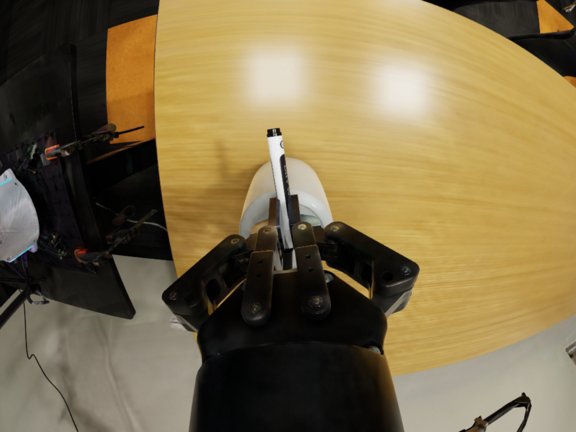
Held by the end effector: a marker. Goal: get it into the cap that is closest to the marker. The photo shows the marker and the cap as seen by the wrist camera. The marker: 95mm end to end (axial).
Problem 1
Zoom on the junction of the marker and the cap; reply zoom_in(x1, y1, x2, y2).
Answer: zoom_in(260, 200, 360, 300)
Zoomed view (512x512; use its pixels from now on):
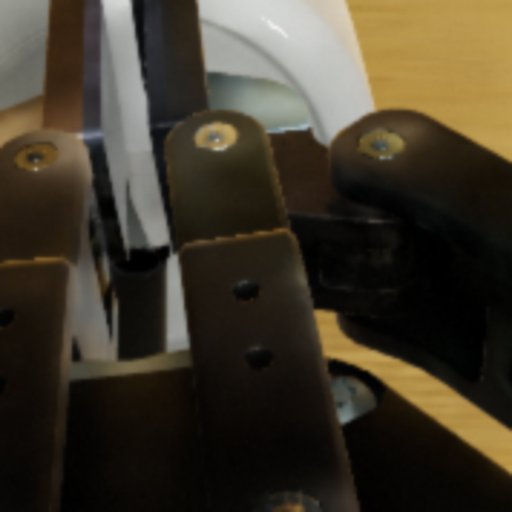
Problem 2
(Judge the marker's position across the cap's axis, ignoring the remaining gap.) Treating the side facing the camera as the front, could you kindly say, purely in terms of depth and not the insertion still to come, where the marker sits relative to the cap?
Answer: In front of it
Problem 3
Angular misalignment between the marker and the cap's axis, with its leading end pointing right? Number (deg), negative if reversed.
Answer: 7
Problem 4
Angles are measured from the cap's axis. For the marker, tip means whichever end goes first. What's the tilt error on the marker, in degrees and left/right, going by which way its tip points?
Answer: 7° right
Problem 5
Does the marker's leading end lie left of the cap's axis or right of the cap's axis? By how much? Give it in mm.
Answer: right, 4.4 mm
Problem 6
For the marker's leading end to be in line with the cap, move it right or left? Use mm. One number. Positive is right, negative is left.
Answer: -4.4
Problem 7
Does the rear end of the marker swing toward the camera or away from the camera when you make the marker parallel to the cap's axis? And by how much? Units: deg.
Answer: toward, 3 degrees
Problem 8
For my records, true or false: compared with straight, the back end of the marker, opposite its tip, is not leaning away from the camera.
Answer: False
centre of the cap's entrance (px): (136, 260)
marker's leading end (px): (164, 263)
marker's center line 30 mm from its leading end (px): (137, 84)
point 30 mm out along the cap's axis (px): (133, 91)
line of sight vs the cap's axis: 58 degrees
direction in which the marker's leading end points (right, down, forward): [0.14, 0.93, 0.35]
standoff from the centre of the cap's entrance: 3.9 mm
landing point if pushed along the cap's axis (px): (164, 284)
